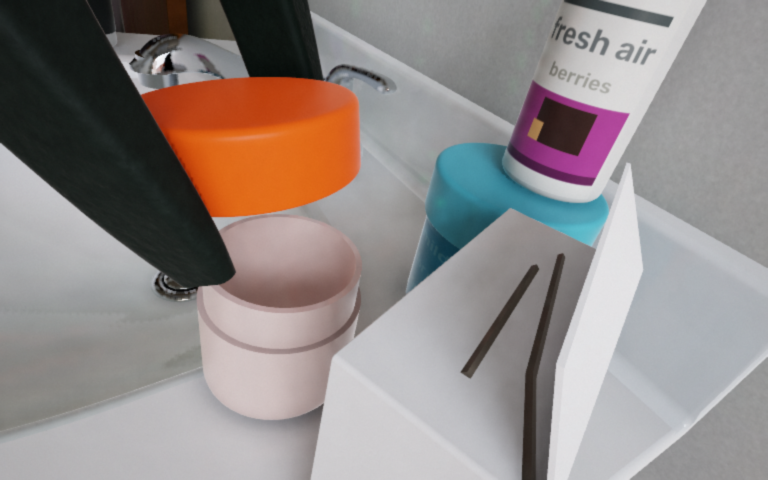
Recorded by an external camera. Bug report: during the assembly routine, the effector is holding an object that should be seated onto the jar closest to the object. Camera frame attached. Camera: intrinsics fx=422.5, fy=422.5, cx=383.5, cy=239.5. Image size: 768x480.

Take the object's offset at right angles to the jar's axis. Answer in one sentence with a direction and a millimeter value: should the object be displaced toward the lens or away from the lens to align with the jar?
It should be displaced 7.3 mm away from the lens.

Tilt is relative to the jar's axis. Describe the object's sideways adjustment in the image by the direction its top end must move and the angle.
Right, 10°

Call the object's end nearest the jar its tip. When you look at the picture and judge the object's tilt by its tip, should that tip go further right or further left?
The tip should go further left.

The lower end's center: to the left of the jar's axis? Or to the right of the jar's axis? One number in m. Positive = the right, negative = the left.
-0.0095

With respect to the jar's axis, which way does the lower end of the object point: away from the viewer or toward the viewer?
Toward

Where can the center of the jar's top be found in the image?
(285,256)

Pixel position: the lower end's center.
(254,167)

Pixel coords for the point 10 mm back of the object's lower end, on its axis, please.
(247,129)

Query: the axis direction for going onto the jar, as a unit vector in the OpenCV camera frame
[-0.18, 0.80, 0.56]

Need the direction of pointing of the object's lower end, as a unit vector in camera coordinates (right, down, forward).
[0.00, 0.85, 0.52]

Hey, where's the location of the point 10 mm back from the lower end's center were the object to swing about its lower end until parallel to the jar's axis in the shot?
(254,130)

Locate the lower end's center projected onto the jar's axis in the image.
(291,158)

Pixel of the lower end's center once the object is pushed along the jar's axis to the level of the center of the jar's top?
(253,270)

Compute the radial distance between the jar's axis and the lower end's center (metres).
0.0119
